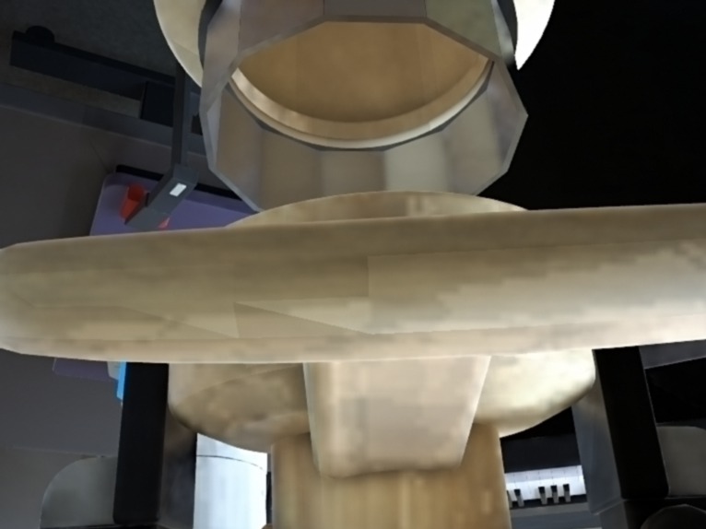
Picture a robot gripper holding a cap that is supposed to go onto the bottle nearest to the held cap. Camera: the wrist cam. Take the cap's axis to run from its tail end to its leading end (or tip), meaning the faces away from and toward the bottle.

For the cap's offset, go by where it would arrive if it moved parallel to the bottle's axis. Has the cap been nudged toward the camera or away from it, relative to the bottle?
Away from it

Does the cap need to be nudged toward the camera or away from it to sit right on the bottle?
Toward it

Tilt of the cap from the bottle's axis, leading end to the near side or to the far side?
near side

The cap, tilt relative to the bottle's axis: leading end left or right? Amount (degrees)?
1° left

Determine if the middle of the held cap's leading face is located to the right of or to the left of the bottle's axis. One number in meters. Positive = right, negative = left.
+0.0004

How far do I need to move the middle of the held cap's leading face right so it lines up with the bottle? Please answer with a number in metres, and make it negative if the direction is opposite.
-0.0004

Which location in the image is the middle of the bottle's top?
(362, 143)

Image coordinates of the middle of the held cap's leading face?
(372, 280)

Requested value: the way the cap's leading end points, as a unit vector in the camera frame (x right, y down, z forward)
[-0.06, -0.92, 0.38]

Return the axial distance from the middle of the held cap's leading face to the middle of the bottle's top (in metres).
0.0287

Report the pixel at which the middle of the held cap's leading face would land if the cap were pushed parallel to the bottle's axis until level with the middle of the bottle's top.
(365, 157)
